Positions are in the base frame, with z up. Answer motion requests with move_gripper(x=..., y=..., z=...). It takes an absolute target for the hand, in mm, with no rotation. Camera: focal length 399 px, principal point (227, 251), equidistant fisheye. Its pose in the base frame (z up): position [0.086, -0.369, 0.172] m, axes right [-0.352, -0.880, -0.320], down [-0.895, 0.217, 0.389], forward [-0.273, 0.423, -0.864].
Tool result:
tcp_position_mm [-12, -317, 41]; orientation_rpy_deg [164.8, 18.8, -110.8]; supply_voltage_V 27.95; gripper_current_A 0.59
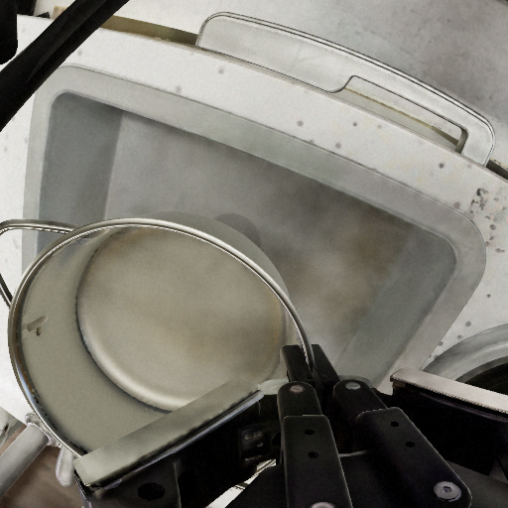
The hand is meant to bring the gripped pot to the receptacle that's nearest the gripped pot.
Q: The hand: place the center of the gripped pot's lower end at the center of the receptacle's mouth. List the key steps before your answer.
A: Now at [-12, -317, 41]
Move by [10, -8, -14]
x: -12 + 10 = -2
y: -317 - 8 = -325
z: 41 - 14 = 27
=> move_gripper(x=-2, y=-325, z=27)
